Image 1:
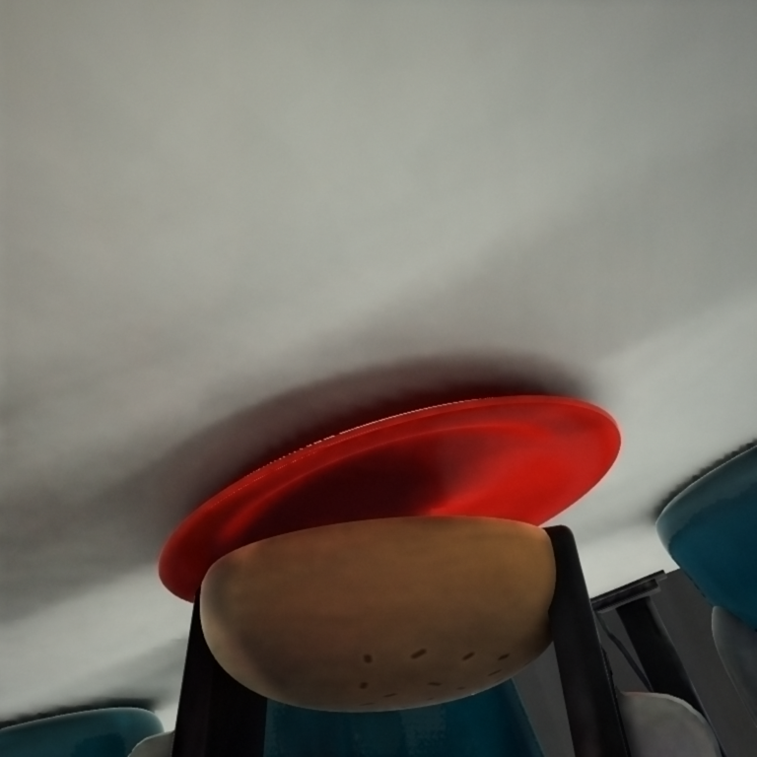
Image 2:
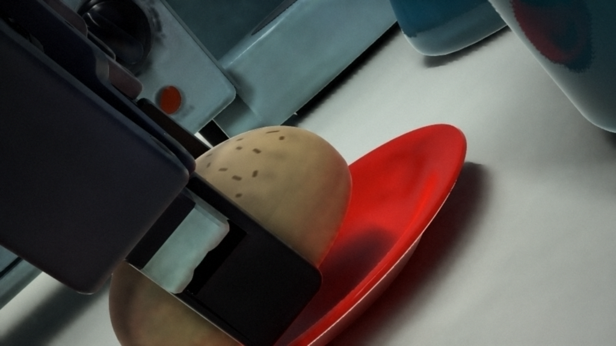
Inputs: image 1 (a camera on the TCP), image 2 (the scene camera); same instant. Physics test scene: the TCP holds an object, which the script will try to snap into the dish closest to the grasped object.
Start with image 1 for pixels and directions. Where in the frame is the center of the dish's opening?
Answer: (395, 528)
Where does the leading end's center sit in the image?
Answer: (384, 564)
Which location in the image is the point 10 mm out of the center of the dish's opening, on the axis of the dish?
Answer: (409, 573)
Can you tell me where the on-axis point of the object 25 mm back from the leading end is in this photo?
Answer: (396, 708)
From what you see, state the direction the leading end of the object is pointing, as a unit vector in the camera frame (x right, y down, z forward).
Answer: [-0.08, -0.85, 0.52]
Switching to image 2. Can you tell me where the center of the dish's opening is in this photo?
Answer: (298, 263)
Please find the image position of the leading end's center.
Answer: (248, 263)
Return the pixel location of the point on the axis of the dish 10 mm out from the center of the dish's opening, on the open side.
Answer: (271, 233)
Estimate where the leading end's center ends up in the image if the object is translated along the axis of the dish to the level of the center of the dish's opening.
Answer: (272, 290)
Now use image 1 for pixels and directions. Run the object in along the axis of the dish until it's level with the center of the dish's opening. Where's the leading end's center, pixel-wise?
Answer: (372, 522)
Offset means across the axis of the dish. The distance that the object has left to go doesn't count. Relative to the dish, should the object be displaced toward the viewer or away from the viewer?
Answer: Away from the viewer
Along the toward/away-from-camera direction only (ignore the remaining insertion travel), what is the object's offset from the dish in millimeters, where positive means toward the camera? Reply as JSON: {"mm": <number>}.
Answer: {"mm": 8.1}
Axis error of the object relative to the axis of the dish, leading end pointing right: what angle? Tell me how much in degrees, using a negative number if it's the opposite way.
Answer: 12
